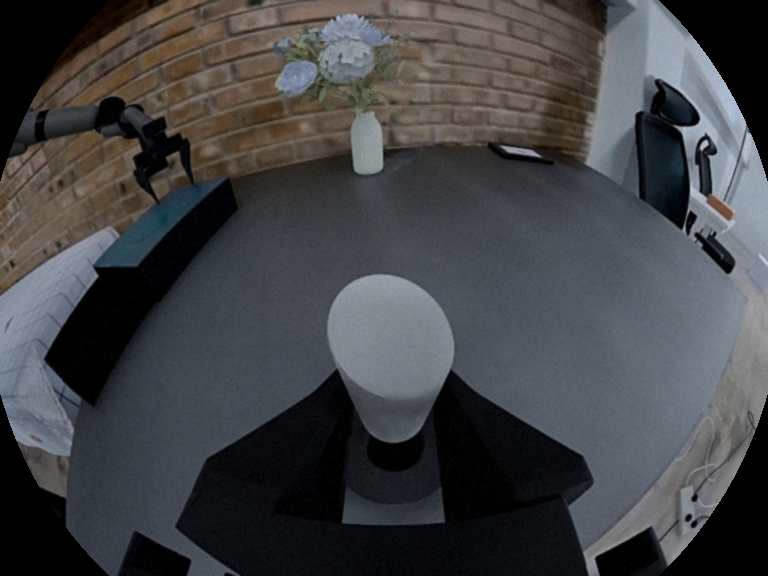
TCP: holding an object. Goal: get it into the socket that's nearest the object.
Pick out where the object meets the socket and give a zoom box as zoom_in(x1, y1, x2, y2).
zoom_in(180, 170, 550, 540)
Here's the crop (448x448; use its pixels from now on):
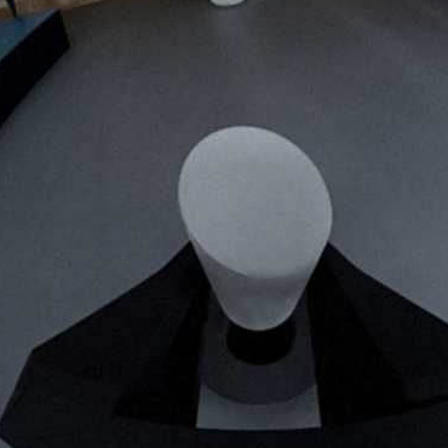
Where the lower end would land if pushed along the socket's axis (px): [258, 306]
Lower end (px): [258, 293]
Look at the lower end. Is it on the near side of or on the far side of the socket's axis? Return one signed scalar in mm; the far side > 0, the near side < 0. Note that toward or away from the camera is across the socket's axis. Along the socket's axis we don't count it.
12.2
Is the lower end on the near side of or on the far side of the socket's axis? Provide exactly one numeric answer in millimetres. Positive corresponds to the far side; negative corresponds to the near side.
12.2
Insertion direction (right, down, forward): [0.04, 0.72, 0.69]
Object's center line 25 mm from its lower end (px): [258, 277]
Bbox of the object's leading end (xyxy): [219, 258, 296, 330]
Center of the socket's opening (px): [259, 329]
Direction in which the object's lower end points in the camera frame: [0.03, 0.64, 0.77]
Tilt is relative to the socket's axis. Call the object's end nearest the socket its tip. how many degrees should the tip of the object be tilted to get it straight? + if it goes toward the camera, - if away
+6°
